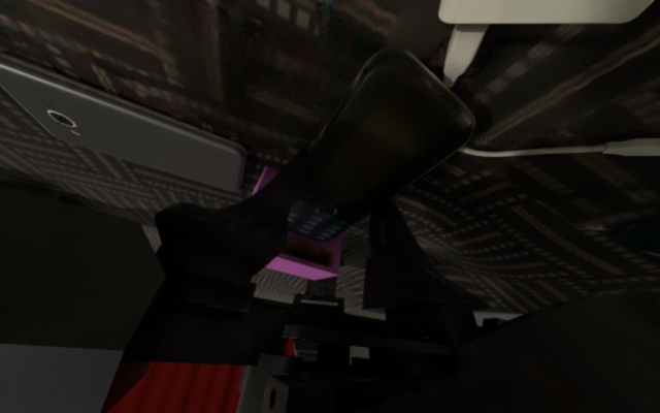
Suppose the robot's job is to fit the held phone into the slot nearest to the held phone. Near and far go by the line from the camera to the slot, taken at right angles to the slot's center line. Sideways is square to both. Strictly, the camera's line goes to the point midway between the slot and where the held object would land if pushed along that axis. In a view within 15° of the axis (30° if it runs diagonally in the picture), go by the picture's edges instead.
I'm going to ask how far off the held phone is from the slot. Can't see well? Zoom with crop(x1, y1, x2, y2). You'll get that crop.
crop(170, 0, 510, 340)
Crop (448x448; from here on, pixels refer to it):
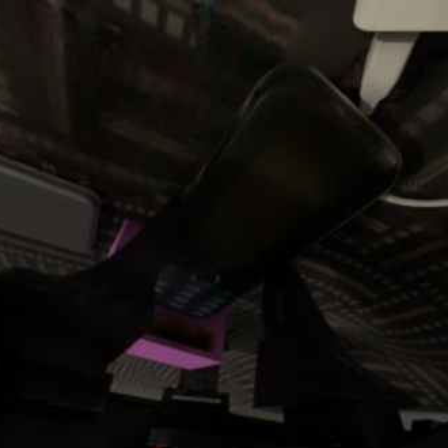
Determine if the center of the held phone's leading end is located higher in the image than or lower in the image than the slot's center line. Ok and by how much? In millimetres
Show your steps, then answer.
Leading end at (169, 302), slot at (173, 329)
Gap along the axis ≈ 3.7 mm
Pushed straight in, it lands at (167, 304)
Its miss has a component of 24.8 px toward the top of the picture
Scale that way ≈ 1.51 px/mm
Offset = 24.8 / 1.51 = 16.4 mm
Final answer: higher, 16.4 mm
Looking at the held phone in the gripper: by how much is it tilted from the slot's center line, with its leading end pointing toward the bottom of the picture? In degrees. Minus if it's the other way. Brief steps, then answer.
Leading end at (169, 302)
50 mm back along its center line: (208, 263)
If it were straight, that would be at (209, 274)
The difference has a component of 10.6 px toward the top of the picture
At about 1.91 px/mm, that's 10.6 / 1.91 = 5.5 mm
Its back end leans asin(5.5 / 50) = 6° that way, so its leading end points toward the bottom of the picture
Final answer: +6
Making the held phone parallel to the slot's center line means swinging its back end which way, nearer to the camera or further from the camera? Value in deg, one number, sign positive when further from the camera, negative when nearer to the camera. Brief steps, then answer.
Leading end at (169, 302)
50 mm back along its center line: (208, 263)
If it were straight, that would be at (209, 274)
The difference has a component of 5.7 px further from the camera
At about 1.46 px/mm, that's 5.7 / 1.46 = 3.9 mm
Its back end leans asin(3.9 / 50) = 4° that way, so its leading end points nearer to the camera
Final answer: -4
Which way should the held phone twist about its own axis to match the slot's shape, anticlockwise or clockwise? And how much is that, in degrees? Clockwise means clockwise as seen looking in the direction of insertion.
anticlockwise, 1°
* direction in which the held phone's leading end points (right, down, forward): [-0.52, 0.50, 0.69]
